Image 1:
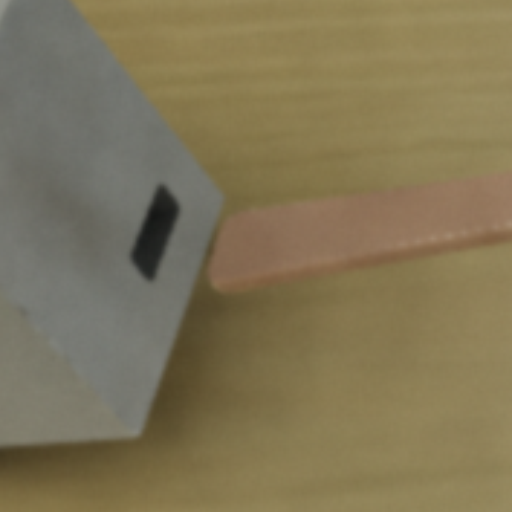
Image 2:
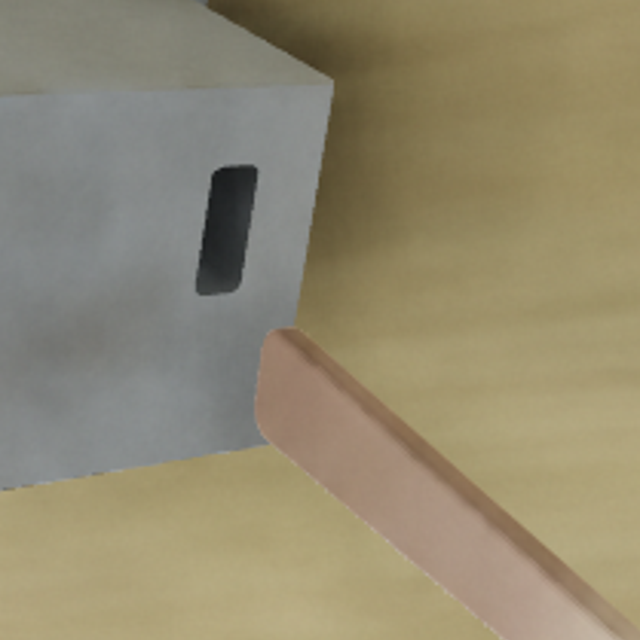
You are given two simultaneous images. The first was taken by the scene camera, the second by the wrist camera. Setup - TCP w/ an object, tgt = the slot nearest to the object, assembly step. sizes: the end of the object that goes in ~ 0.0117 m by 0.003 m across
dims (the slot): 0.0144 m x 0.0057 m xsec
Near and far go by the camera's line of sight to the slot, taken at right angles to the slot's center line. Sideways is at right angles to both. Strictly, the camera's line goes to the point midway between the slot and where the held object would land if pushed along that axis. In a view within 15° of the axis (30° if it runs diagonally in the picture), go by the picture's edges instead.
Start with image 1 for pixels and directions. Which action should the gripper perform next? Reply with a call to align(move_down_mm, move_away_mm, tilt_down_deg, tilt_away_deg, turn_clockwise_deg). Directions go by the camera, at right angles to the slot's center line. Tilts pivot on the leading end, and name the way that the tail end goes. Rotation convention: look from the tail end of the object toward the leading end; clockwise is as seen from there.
align(-4.4, 7.8, 0, 0, 2)
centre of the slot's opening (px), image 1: (155, 231)
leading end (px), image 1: (217, 254)
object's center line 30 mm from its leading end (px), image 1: (431, 218)
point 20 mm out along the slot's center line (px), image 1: (278, 209)
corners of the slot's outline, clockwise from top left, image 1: (160, 180), (181, 206), (151, 285), (129, 258)
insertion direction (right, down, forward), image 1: [-0.75, 0.17, 0.64]
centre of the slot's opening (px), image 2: (226, 230)
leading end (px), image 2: (268, 371)
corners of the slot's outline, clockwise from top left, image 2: (213, 167), (259, 164), (239, 291), (193, 297)
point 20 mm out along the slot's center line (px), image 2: (331, 310)
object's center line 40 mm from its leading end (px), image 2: (525, 593)
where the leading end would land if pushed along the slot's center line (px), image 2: (195, 309)
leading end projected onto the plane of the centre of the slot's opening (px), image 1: (127, 269)

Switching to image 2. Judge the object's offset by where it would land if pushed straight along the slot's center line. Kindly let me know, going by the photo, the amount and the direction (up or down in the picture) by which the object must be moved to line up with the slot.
Up, 8.3 mm

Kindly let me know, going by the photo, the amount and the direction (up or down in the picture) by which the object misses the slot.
Down, 8.3 mm
